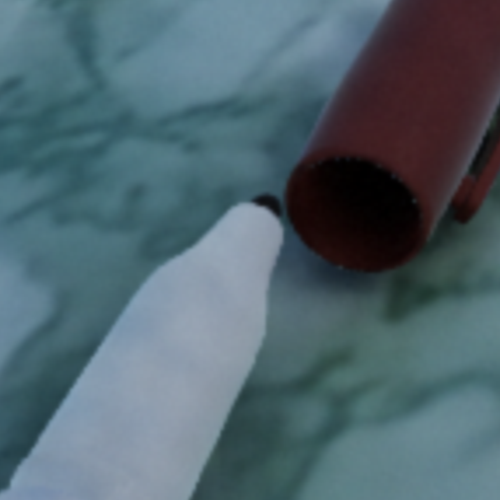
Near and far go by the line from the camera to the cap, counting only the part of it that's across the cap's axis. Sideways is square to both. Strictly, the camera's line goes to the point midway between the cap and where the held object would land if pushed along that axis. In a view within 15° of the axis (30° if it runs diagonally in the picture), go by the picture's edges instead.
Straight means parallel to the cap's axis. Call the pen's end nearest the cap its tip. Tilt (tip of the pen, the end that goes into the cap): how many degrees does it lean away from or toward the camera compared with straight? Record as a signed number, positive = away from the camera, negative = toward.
3°
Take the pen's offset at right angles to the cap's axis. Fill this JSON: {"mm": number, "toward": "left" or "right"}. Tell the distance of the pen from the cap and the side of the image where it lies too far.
{"mm": 5.5, "toward": "left"}
